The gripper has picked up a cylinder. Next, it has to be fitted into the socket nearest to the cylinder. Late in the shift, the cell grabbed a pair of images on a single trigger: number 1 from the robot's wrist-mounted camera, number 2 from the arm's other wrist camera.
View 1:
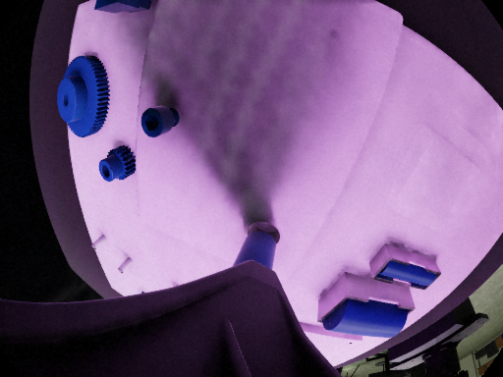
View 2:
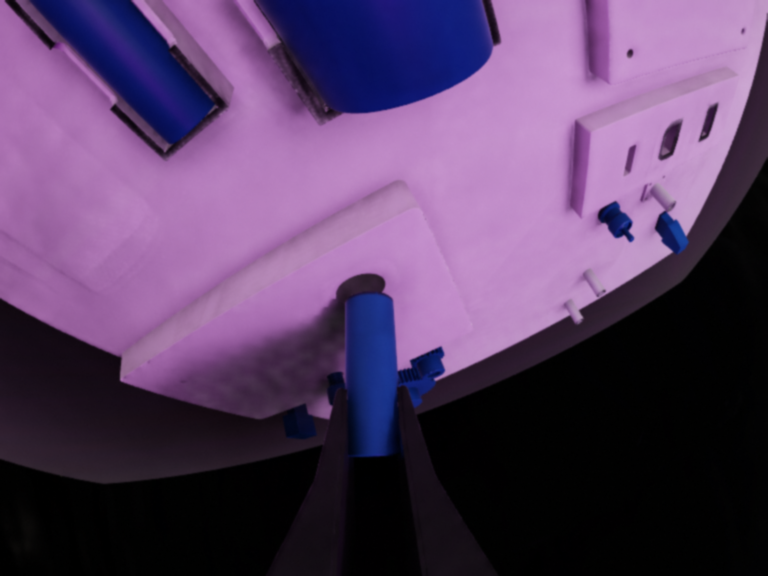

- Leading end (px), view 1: [260, 244]
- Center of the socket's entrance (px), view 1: [263, 235]
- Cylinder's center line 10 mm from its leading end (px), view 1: [257, 254]
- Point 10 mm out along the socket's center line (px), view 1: [259, 248]
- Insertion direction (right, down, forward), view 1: [0.25, -0.44, 0.86]
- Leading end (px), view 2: [369, 301]
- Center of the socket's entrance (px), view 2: [361, 290]
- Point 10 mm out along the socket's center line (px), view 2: [368, 314]
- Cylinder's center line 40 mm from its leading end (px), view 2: [373, 424]
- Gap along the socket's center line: 5.7 mm
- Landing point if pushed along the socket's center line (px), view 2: [365, 288]
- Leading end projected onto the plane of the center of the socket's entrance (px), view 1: [262, 237]
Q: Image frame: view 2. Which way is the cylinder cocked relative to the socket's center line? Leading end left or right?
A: Right
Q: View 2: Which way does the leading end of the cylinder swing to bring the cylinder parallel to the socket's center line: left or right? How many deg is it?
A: Left, 14 degrees
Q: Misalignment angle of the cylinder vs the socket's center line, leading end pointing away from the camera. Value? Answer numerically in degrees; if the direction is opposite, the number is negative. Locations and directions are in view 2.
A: -5
